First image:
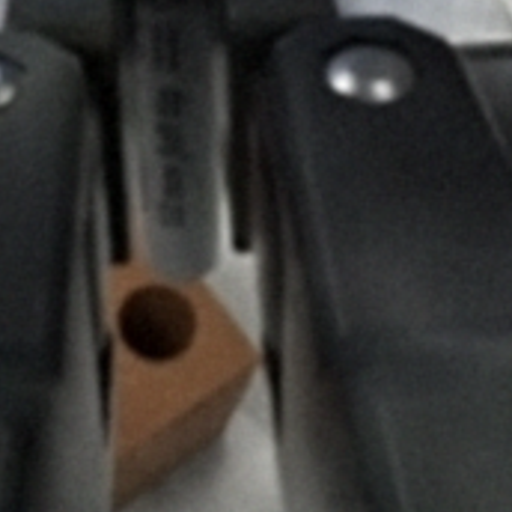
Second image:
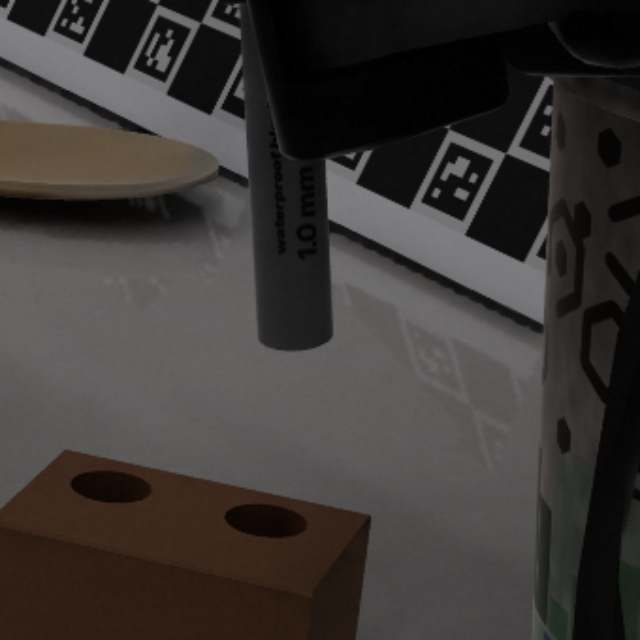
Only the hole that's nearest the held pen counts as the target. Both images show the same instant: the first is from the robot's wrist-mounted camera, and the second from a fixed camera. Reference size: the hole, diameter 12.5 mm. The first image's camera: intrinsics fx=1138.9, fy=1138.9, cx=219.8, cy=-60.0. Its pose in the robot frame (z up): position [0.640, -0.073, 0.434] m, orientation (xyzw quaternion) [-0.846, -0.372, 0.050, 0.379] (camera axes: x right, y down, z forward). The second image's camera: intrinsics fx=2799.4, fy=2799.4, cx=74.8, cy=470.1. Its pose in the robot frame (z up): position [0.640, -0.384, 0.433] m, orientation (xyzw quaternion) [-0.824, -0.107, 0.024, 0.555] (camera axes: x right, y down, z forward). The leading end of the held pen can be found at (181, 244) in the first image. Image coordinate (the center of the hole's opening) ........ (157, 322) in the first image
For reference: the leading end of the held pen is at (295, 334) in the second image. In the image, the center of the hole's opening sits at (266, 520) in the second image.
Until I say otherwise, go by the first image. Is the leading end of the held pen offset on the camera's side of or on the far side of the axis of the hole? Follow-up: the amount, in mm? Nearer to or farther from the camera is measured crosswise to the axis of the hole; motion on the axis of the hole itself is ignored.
4.3 mm to the camera's side
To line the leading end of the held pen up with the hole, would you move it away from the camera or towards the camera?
Away
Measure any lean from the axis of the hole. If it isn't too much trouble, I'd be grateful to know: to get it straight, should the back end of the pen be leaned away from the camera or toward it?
Away
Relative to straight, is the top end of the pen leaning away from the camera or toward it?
It leans 3 degrees toward the camera.
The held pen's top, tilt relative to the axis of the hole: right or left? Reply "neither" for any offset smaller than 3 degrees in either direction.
Left
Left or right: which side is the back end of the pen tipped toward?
Left
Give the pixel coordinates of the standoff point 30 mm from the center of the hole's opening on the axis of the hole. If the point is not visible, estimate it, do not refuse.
(192, 223)
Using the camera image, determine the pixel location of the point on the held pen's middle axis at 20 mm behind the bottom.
(178, 161)
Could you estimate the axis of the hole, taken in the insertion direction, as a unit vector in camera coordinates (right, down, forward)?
[-0.20, 0.68, 0.71]
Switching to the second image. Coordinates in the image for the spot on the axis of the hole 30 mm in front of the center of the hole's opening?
(287, 332)
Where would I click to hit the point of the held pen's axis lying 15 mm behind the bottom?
(290, 238)
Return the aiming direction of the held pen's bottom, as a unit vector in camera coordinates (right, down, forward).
[0.08, 0.88, 0.48]
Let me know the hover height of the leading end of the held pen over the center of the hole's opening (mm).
31.3
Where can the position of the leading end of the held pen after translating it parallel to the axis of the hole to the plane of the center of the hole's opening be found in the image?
(272, 532)
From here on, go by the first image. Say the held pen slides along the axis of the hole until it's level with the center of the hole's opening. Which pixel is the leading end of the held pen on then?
(145, 346)
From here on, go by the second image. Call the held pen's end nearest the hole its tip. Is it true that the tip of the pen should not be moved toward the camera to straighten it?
No
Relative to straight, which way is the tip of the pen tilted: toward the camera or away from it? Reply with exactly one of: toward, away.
away
